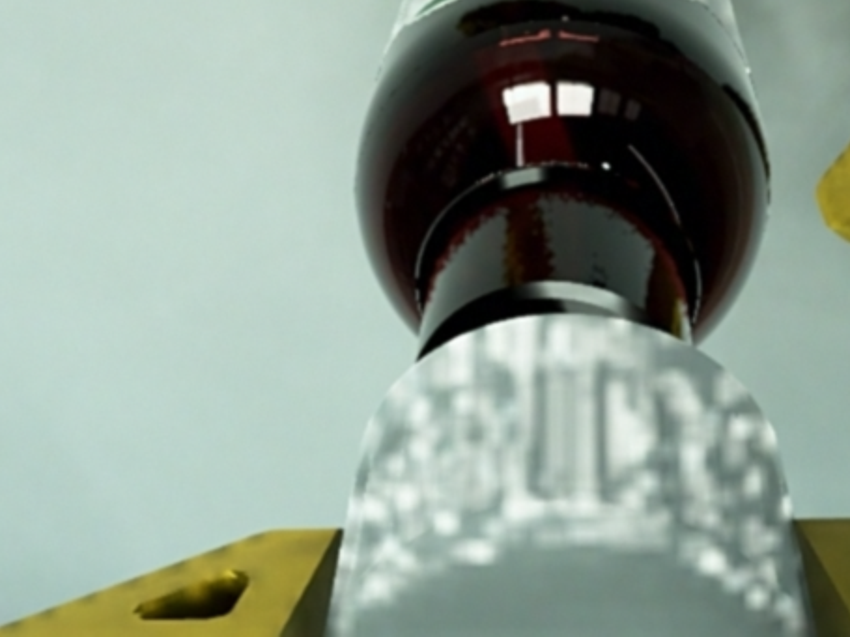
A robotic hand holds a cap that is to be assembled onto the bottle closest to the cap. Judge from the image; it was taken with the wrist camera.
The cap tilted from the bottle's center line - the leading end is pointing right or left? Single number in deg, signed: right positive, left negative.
-1
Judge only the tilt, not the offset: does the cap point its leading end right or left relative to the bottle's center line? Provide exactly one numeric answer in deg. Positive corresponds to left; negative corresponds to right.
1
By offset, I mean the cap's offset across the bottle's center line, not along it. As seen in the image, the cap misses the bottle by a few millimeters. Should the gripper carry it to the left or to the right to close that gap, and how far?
To the left, 1.4 mm
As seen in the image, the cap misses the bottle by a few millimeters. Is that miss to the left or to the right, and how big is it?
To the right, 1.4 mm
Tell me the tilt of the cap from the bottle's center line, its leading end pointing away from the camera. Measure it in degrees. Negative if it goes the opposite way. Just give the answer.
0
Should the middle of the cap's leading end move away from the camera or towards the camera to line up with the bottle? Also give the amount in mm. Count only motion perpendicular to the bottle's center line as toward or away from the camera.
Away, 10.5 mm
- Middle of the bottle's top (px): (552, 404)
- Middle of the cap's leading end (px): (568, 492)
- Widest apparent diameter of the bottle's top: 289 px
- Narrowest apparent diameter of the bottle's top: 234 px
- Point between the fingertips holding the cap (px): (568, 588)
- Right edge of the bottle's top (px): (699, 410)
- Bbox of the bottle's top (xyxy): [409, 281, 698, 517]
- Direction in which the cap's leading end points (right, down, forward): [0.05, -0.41, 0.91]
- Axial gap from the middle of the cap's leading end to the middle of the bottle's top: 23.5 mm
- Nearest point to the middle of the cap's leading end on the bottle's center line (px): (545, 604)
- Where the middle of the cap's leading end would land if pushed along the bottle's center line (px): (571, 305)
